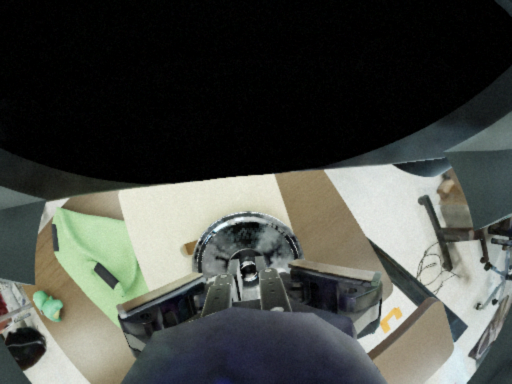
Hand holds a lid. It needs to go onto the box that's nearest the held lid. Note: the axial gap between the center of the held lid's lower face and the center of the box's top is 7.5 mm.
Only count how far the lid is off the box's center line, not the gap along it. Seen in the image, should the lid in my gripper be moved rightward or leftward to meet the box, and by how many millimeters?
Leftward, 33.8 mm
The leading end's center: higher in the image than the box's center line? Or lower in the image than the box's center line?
lower
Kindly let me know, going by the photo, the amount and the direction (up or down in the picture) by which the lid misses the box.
Down, 17.3 mm
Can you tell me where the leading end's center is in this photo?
(248, 267)
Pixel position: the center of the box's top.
(209, 245)
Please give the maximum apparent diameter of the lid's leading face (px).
112 px
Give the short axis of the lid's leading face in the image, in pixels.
106 px
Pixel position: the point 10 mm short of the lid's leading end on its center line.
(248, 270)
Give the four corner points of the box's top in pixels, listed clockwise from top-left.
(115, 190), (262, 138), (312, 293), (168, 334)
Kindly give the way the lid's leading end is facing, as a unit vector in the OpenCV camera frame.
[-0.05, 0.07, 1.00]
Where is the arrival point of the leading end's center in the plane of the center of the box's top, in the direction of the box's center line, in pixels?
(248, 265)
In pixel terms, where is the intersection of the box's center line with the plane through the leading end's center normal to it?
(208, 247)
